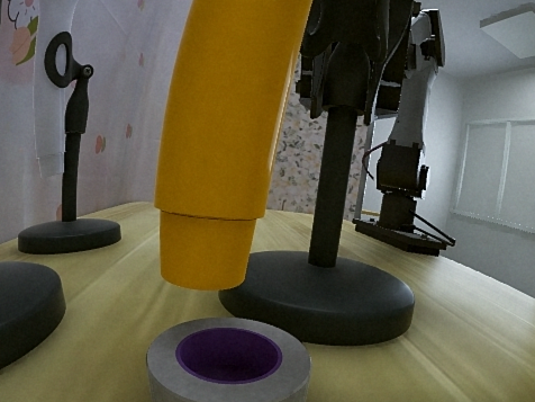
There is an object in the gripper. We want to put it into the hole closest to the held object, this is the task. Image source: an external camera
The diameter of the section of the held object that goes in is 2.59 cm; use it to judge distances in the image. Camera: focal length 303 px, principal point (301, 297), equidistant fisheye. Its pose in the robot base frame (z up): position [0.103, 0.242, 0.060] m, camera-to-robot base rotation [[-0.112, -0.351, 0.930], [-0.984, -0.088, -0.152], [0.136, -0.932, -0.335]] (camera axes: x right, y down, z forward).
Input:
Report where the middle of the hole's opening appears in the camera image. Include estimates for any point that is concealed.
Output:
(229, 351)
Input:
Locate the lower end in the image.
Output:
(202, 275)
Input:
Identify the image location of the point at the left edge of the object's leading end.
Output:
(160, 272)
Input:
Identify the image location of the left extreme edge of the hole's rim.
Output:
(180, 350)
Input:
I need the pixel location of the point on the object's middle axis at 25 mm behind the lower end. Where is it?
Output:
(212, 187)
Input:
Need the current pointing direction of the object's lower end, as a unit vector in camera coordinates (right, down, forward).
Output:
[-0.18, 0.92, 0.34]
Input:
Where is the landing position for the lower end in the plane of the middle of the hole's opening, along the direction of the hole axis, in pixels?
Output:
(201, 328)
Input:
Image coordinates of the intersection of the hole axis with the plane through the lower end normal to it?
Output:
(231, 293)
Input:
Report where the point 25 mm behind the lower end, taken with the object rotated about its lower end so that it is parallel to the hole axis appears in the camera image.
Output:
(208, 186)
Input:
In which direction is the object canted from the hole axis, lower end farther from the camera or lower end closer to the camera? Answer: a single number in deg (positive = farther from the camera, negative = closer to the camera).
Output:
1
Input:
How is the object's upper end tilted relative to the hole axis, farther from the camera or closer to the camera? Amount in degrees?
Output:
1° closer
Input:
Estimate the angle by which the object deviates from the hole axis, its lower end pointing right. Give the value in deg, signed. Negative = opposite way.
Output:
-2
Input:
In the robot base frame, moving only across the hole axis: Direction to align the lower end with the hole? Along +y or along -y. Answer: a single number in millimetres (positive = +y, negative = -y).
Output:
-9.8
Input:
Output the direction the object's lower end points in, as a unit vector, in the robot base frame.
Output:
[0.01, 0.04, -1.00]
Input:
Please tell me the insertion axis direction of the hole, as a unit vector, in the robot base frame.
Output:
[0.00, 0.00, -1.00]
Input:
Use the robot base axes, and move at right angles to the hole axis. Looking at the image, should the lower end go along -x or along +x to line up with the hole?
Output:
-x
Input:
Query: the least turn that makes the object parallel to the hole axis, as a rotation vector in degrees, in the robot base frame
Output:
[-2, 1, 0]
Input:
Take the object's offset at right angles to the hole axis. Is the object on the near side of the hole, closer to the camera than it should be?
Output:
No
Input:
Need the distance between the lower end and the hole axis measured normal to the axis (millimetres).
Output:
15.5
